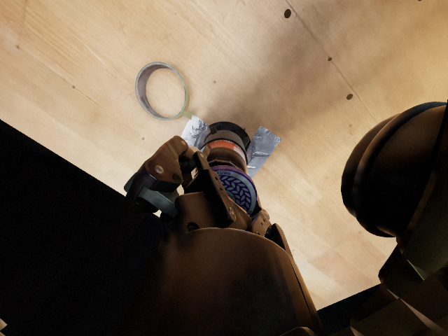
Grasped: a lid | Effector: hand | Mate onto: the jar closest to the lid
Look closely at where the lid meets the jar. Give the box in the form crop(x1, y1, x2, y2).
crop(180, 120, 310, 250)
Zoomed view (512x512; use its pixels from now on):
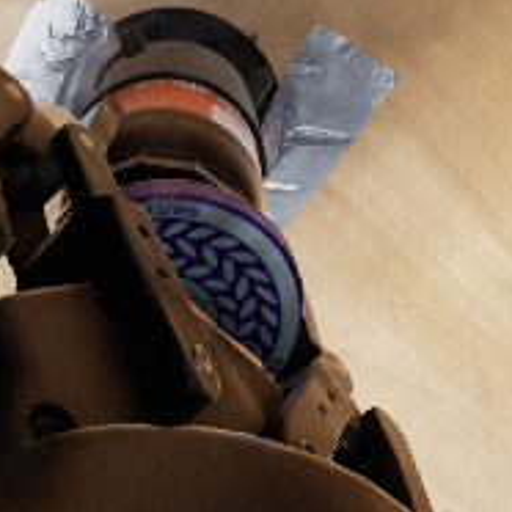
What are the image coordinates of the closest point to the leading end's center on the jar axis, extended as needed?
[148, 312]
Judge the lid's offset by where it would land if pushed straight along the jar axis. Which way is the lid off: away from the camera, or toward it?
toward
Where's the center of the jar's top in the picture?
[154, 259]
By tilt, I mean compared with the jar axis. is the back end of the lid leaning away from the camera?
no
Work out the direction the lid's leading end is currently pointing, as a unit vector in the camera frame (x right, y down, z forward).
[-0.03, -0.36, 0.93]
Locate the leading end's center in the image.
[167, 304]
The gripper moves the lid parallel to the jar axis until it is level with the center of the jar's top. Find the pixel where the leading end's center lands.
[171, 252]
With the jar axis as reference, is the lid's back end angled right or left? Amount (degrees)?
Right, 4 degrees
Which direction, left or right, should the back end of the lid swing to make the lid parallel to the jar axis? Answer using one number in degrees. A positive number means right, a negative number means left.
-4
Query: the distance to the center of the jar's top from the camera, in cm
17.6 cm
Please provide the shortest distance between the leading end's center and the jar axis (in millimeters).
5.5 mm
